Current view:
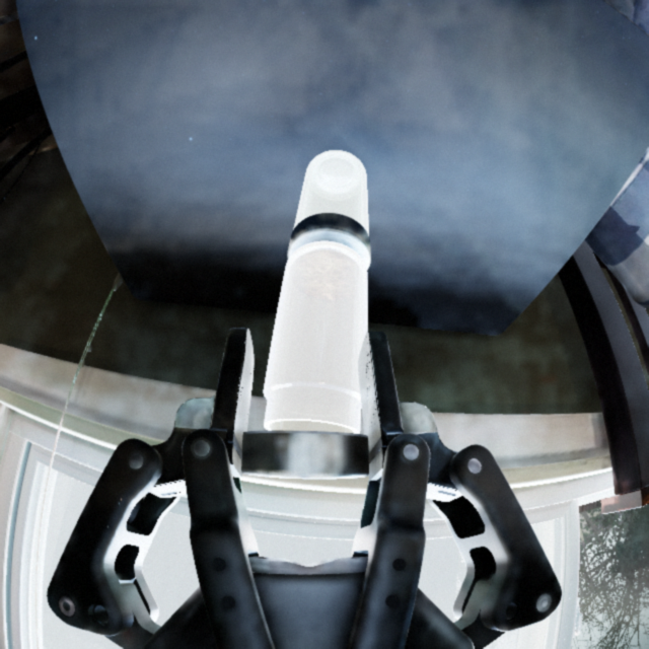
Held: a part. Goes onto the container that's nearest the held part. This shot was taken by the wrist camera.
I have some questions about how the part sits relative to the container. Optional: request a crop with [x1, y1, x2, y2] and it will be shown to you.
[180, 280, 420, 520]
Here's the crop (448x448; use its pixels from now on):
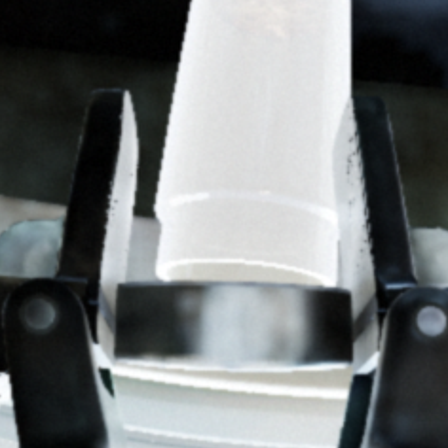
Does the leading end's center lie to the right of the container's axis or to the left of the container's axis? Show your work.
Leading end at [232, 293], container at [245, 283]
Gap along the axis ≈ 6.1 mm
Pushed straight on, it lands at [235, 262]
Its miss has a component of 11.5 px left
Scale that way ≈ 5.02 px/mm
Offset = 11.5 / 5.02 = 2.3 mm
Final answer: left
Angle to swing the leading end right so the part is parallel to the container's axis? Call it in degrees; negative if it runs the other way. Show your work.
Leading end at [232, 293]
10 mm back along its center line: [231, 347]
If it were straight, that would be at [227, 346]
The difference has a component of 4.5 px right
At about 5.58 px/mm, that's 4.5 / 5.58 = 0.8 mm
Its tail end leans asin(0.8 / 10) = 5° that way, so its leading end points left
Final answer: +5
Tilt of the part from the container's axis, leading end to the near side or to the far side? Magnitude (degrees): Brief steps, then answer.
If it were straight, the part would be seen about 78° from end-on
It's seen about 85° from end-on
Its tail end leans 85 - 78 = 7° to the far side, so its leading end points to the near side
Final answer: 7 degrees to the near side
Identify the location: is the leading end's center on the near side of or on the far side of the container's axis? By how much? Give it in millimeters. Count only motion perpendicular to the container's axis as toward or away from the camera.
16.7 mm to the near side
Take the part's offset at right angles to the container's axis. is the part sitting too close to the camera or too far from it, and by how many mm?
too close to the camera, 16.7 mm
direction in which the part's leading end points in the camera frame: [0.01, -0.90, 0.43]
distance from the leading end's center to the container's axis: 16.9 mm
